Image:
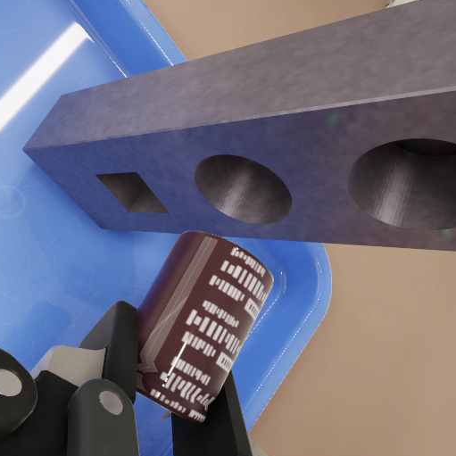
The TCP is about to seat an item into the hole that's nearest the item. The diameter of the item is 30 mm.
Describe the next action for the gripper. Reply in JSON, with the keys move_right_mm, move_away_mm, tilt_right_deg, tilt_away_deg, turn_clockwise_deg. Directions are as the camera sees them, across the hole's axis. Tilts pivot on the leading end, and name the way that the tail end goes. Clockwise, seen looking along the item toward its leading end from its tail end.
{"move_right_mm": -4.5, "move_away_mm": 12.3, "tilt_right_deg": 3, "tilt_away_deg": -7, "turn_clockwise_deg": 0}
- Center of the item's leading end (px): [226, 258]
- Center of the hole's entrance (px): [241, 192]
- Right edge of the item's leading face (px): [273, 283]
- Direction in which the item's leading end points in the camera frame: [0.48, -0.85, 0.22]
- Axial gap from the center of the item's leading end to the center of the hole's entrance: 30.7 mm
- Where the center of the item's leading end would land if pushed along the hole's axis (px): [264, 177]
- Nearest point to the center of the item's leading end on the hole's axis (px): [205, 267]
